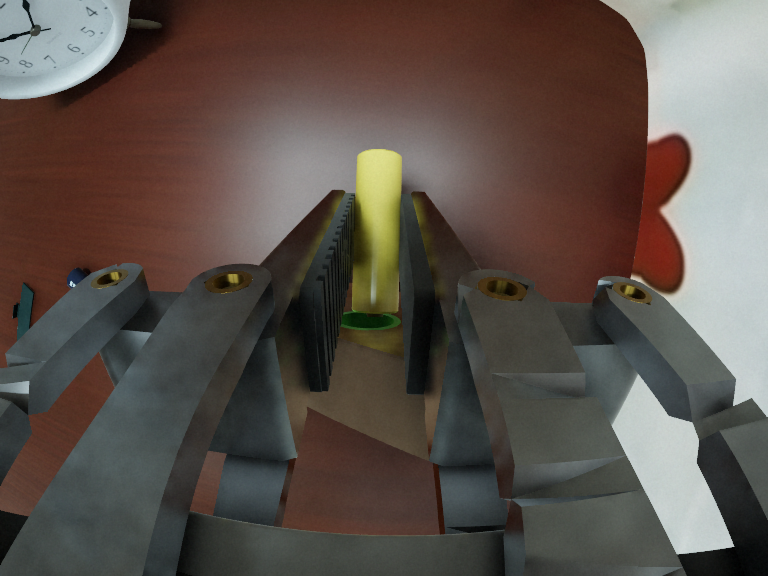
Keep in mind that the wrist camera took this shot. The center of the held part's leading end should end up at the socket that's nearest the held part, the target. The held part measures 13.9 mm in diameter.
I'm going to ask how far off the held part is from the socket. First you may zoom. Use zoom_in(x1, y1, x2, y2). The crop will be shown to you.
zoom_in(290, 150, 520, 380)
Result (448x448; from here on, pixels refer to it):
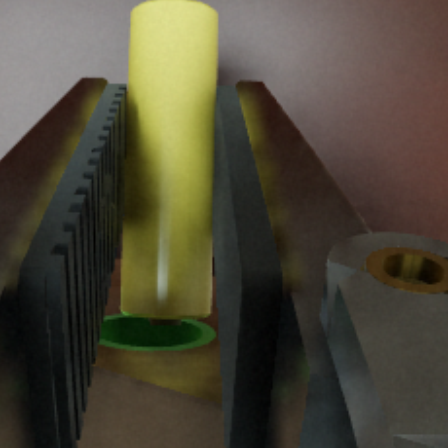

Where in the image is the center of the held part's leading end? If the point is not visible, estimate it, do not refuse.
(165, 324)

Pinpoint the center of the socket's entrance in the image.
(147, 330)

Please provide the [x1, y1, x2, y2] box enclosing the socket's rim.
[93, 316, 202, 347]

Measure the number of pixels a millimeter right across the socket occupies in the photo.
6.3

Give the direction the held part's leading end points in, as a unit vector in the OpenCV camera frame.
[-0.03, 1.00, 0.01]

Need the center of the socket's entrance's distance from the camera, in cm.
11.5 cm

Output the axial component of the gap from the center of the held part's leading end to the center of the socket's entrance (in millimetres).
1.7

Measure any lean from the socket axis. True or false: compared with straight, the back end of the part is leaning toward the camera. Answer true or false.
false

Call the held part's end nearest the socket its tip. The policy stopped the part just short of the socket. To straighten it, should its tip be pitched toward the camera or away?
Its tip should be pitched away from the camera.

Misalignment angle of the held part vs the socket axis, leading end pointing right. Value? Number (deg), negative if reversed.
1

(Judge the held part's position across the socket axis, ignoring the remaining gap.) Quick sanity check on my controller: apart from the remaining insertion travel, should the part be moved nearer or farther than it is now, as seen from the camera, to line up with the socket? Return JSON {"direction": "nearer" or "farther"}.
{"direction": "farther"}
